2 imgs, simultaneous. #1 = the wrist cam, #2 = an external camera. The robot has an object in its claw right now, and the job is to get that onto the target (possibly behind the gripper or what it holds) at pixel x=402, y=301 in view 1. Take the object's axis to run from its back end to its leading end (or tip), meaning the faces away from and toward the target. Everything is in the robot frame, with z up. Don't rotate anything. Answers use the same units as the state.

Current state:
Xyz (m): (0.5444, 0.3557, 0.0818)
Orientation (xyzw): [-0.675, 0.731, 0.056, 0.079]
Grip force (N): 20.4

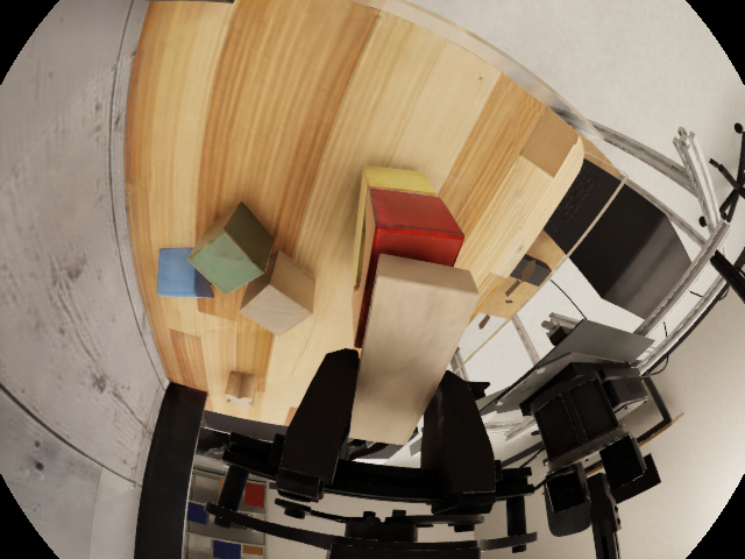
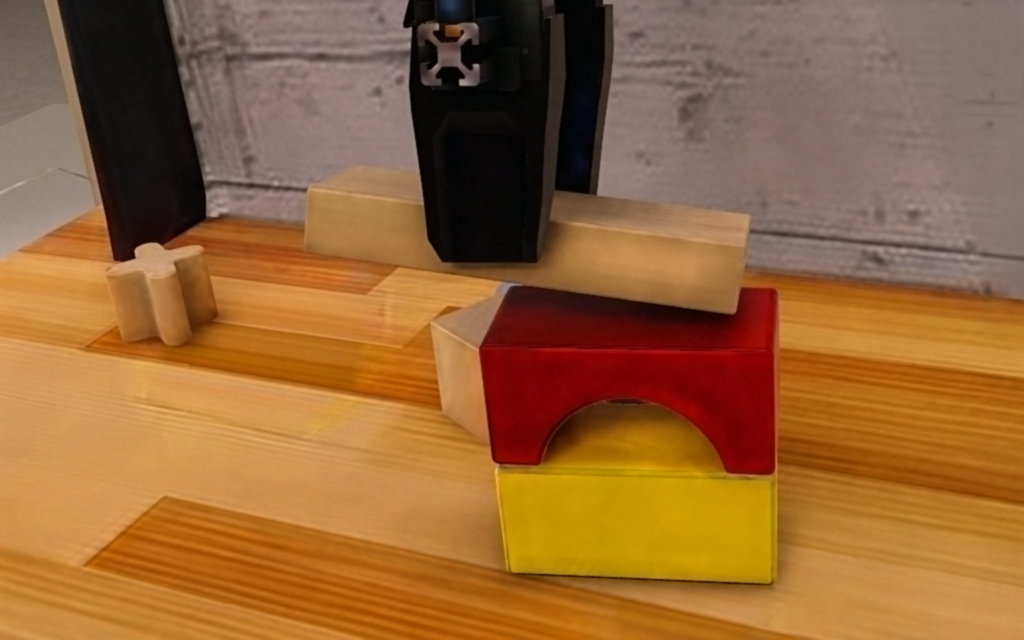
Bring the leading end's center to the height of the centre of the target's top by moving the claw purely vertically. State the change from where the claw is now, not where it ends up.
(0.0000, 0.0000, -0.0115)
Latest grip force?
20.4 N
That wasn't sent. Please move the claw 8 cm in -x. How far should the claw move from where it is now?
(-0.0800, 0.0000, 0.0000)
